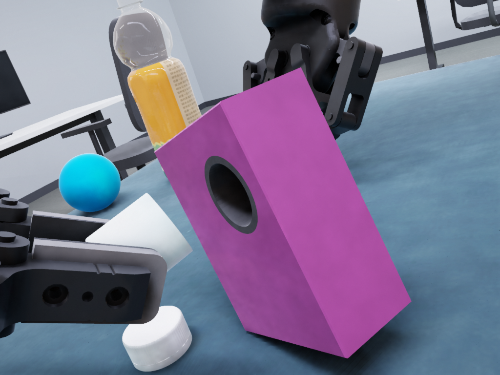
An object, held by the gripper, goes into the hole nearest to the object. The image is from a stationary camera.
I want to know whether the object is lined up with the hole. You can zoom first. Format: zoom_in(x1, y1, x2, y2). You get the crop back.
zoom_in(80, 130, 260, 310)
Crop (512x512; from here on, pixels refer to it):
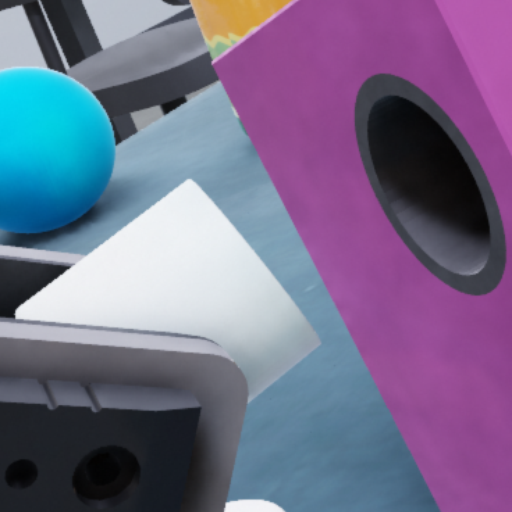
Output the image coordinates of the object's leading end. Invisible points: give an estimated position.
(255, 261)
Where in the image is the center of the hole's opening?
(426, 186)
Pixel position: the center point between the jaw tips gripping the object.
(132, 390)
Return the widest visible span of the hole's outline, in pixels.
200
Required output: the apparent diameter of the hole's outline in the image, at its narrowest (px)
87
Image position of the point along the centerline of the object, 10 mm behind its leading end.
(187, 314)
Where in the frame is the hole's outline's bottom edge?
(474, 274)
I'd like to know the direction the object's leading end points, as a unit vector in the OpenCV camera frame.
[0.76, -0.61, 0.22]
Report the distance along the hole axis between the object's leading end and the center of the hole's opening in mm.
25.4 mm
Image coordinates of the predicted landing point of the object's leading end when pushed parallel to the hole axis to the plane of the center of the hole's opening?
(425, 169)
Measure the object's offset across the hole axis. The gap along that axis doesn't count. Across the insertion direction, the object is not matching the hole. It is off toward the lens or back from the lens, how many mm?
Toward the lens, 2.0 mm.
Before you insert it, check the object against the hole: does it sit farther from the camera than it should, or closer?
Closer
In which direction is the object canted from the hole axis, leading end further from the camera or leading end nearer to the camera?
nearer
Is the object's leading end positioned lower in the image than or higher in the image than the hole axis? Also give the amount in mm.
2.0 mm higher
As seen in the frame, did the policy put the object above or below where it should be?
Above
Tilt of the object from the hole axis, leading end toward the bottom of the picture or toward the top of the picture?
up
